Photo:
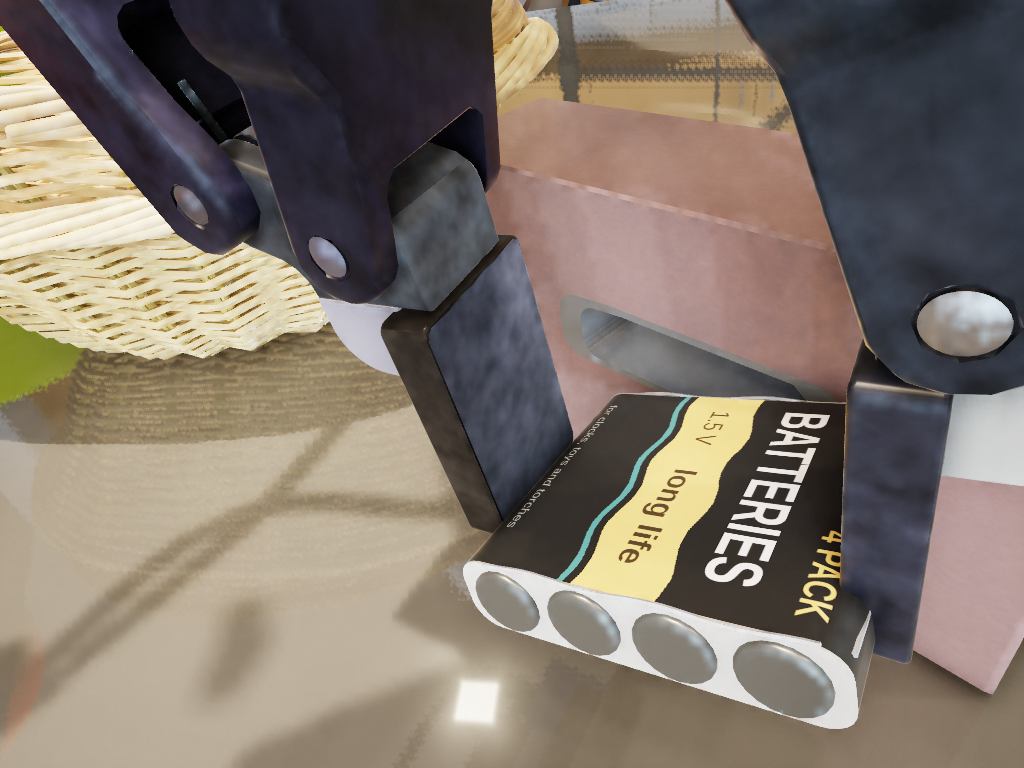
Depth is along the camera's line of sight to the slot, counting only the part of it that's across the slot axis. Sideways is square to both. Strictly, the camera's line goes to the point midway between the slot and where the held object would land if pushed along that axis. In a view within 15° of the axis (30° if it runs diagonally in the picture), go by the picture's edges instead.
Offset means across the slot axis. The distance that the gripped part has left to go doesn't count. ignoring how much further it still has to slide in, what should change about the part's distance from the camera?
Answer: make it farther
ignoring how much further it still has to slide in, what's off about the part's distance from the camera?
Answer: it's too close
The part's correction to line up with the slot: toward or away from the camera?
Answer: Away
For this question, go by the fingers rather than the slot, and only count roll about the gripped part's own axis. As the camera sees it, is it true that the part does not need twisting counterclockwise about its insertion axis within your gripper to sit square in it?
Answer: Yes
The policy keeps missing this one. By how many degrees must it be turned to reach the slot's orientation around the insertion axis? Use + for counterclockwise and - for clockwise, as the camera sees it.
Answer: -14°
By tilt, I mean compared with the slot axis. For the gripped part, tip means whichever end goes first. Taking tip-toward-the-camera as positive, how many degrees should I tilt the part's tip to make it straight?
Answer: 14 degrees
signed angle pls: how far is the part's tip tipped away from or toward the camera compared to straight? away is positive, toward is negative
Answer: +14°
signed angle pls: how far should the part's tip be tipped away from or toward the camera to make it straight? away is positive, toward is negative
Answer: -14°
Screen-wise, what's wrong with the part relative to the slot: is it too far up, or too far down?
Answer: It's too far down on the screen.
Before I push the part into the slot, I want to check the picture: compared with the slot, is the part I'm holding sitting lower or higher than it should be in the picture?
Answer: lower
